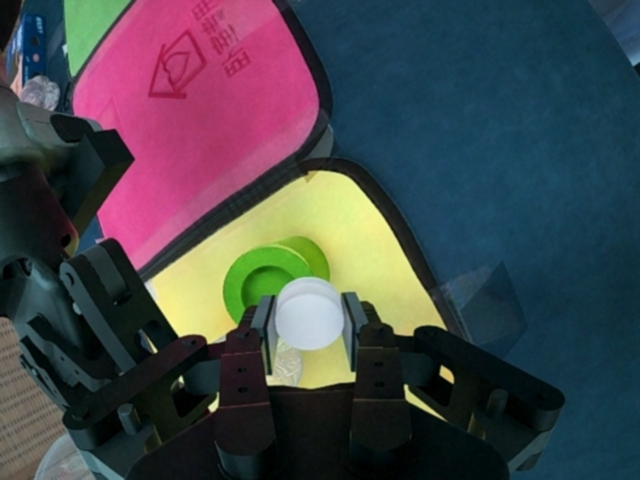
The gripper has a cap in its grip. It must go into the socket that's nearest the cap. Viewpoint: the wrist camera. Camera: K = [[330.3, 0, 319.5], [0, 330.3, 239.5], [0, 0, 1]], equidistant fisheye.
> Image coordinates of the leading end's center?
[309, 305]

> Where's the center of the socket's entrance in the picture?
[270, 294]

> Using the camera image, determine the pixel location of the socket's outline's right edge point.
[299, 294]

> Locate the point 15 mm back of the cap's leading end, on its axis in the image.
[309, 322]

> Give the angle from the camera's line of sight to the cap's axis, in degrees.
31°

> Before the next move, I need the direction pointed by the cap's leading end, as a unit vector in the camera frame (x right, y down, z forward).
[-0.05, -0.34, 0.94]

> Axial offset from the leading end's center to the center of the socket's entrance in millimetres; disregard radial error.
Unclear from nearly end-on: probably 15 to 35 mm. A side view would settle it.

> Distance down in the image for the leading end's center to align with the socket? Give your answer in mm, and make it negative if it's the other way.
0.4

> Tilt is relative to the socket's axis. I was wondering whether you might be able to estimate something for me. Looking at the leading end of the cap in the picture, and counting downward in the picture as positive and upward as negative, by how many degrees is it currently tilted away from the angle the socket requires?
-15°
